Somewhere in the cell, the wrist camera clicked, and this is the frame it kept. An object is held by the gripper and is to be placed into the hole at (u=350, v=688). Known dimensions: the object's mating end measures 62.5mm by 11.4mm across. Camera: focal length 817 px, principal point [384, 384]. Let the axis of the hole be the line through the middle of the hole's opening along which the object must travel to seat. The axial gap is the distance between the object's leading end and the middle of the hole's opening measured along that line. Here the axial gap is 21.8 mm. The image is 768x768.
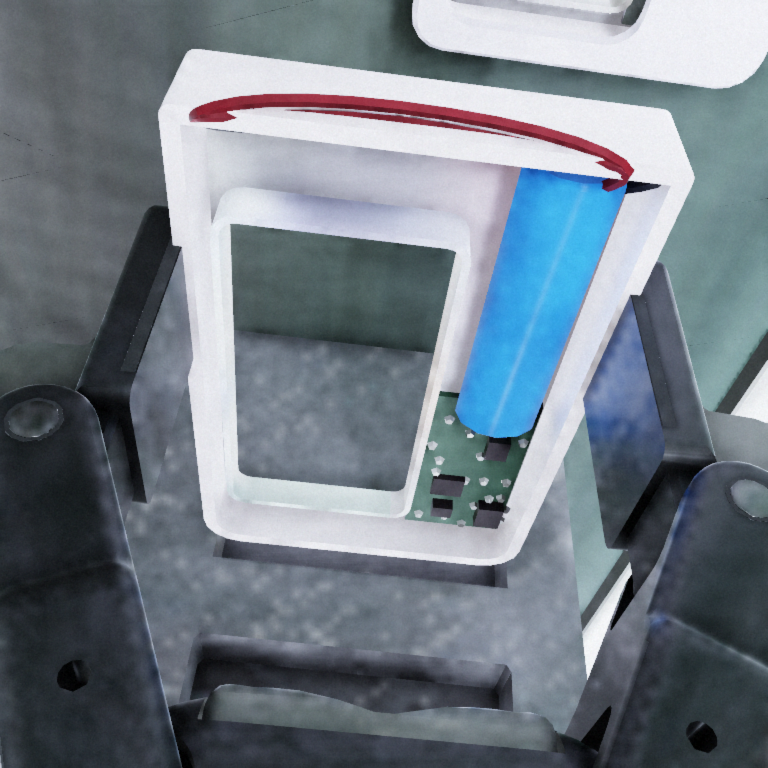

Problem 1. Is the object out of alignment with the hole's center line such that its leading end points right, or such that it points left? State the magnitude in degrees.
0°
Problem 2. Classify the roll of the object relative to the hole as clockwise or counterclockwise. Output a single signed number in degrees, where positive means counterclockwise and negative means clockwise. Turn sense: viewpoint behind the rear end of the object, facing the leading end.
1
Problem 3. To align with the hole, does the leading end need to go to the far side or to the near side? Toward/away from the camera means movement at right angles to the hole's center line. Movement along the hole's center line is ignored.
near side
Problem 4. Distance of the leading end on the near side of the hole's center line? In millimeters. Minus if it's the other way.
-24.1
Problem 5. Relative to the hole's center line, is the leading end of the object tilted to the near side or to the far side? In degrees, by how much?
1° to the near side
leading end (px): [361, 530]
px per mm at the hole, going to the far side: 4.8
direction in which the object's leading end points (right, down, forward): [-0.11, 0.68, 0.73]
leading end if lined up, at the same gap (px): [359, 642]
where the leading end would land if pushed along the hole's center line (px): [353, 582]
